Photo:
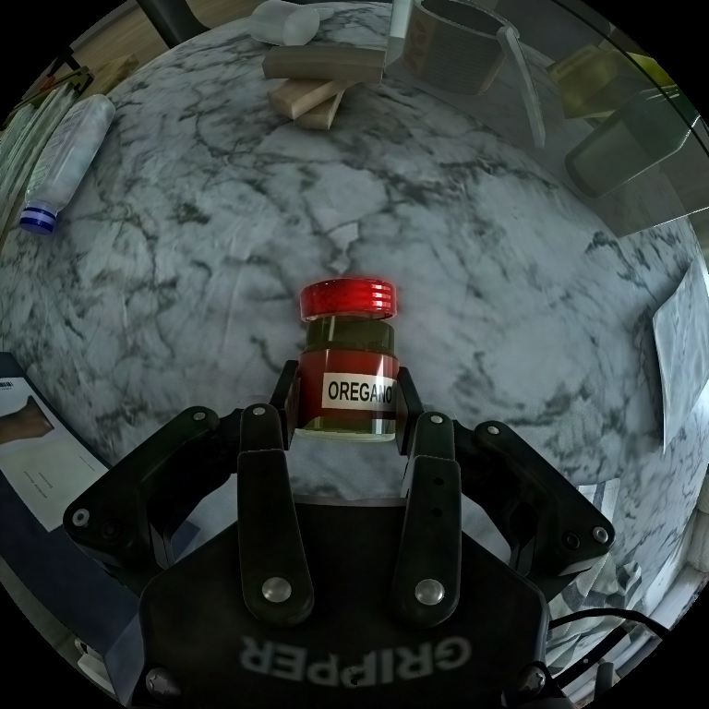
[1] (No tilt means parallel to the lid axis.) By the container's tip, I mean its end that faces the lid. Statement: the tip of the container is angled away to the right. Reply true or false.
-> true

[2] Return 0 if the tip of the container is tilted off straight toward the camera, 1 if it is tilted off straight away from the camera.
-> 1
